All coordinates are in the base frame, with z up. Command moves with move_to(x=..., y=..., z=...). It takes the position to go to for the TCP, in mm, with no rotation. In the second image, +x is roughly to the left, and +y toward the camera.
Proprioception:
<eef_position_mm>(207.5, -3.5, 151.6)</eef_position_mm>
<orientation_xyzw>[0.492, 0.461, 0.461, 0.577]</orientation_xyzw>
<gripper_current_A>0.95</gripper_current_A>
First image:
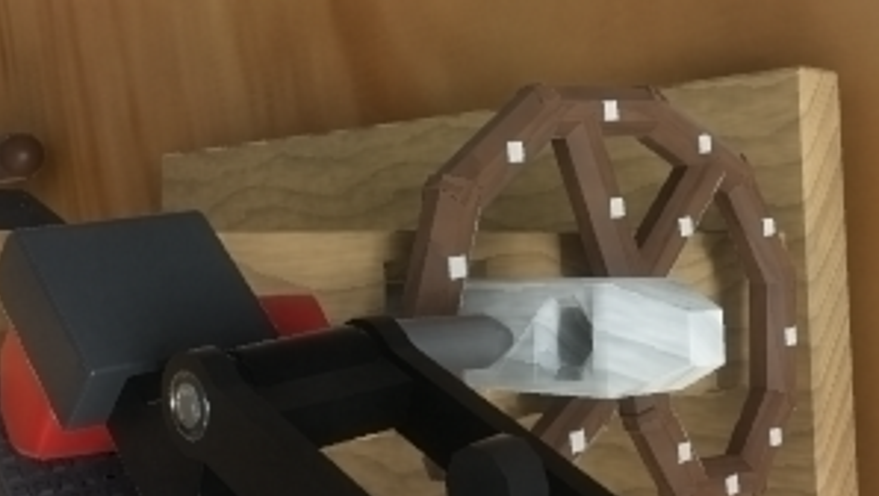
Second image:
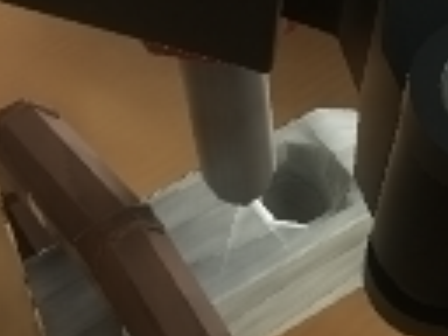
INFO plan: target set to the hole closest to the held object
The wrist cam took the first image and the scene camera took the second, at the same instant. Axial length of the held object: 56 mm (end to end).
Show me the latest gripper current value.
0.95 A
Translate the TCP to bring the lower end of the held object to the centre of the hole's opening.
move_to(x=203.0, y=-7.3, z=148.6)
